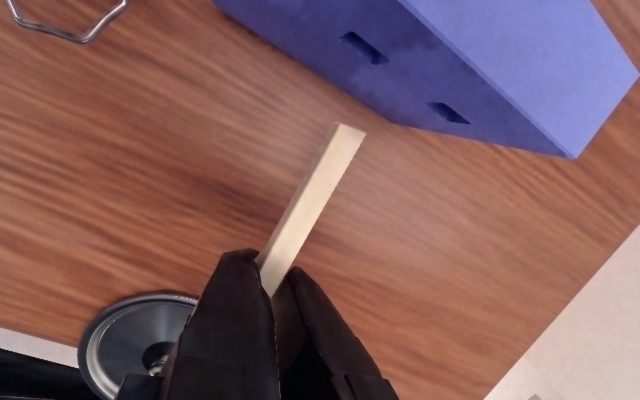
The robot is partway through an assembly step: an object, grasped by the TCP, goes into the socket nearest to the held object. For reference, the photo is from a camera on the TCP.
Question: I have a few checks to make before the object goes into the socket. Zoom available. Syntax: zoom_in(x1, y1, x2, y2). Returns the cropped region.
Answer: zoom_in(270, 20, 520, 270)
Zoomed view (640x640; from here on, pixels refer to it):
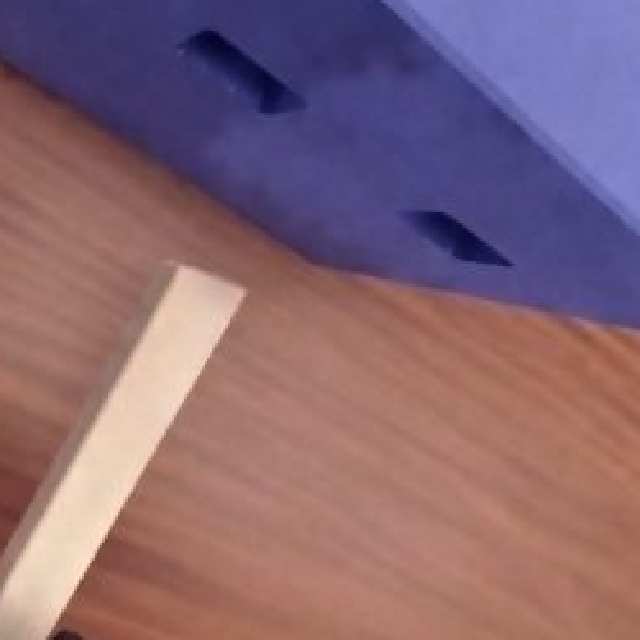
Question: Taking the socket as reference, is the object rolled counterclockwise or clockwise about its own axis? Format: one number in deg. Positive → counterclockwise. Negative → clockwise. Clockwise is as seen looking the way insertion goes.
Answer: -1
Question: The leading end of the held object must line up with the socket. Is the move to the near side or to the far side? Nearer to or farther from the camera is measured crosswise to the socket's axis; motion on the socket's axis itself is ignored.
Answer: far side
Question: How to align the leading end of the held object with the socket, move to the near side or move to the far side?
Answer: far side
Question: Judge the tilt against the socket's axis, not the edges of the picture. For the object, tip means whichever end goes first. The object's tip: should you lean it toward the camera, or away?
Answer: toward
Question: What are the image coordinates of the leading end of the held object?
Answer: (209, 268)
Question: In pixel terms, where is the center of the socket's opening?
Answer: (239, 76)
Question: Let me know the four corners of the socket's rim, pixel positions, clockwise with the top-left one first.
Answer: (173, 48), (209, 26), (311, 106), (264, 116)
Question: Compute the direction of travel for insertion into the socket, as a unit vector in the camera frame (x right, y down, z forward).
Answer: [0.48, -0.85, -0.20]
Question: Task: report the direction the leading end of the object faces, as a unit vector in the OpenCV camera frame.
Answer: [0.47, -0.86, -0.17]
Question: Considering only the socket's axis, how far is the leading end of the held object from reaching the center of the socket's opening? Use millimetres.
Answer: 18.2 mm
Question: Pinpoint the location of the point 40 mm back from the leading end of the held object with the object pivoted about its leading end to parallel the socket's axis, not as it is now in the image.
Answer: (29, 595)
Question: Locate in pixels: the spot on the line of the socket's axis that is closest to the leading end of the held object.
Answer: (152, 241)
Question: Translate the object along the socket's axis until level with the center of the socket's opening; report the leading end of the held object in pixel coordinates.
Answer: (306, 92)
